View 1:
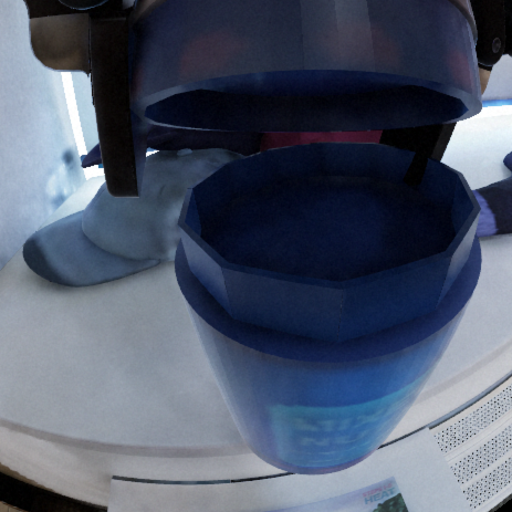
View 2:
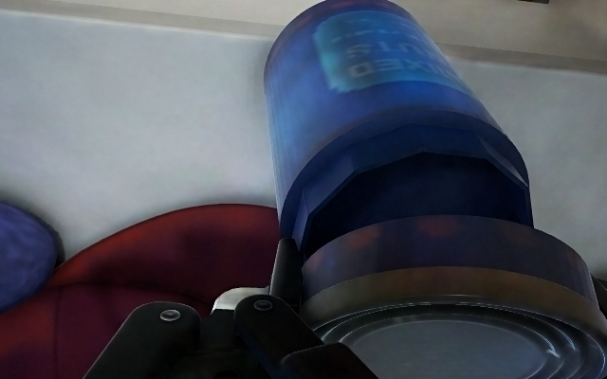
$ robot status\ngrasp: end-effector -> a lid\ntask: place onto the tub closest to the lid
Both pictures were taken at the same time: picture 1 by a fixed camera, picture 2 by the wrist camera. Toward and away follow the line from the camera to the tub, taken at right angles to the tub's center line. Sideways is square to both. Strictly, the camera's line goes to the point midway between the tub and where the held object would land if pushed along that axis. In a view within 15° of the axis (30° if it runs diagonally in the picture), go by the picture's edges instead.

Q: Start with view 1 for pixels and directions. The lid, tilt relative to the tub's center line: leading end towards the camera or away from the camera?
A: Towards
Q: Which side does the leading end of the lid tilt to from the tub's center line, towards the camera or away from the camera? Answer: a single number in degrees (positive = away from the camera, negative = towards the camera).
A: -18
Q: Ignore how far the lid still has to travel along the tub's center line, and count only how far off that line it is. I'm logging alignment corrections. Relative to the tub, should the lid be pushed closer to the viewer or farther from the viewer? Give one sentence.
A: It should be pushed closer to the viewer.
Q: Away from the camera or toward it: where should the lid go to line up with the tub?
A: Toward it
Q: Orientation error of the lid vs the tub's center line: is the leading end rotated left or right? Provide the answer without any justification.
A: Left
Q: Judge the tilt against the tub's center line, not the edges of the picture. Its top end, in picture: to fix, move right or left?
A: left
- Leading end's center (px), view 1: [306, 118]
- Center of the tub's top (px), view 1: [329, 181]
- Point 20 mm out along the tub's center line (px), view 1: [323, 89]
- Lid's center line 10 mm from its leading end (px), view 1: [304, 74]
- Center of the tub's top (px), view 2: [415, 249]
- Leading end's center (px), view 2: [436, 298]
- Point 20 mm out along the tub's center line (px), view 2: [438, 304]
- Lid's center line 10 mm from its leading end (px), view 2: [439, 334]
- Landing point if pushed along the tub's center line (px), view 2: [421, 261]
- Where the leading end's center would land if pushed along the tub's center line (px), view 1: [310, 176]
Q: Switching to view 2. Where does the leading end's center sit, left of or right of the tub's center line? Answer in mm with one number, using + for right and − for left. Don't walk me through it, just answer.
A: 0.3
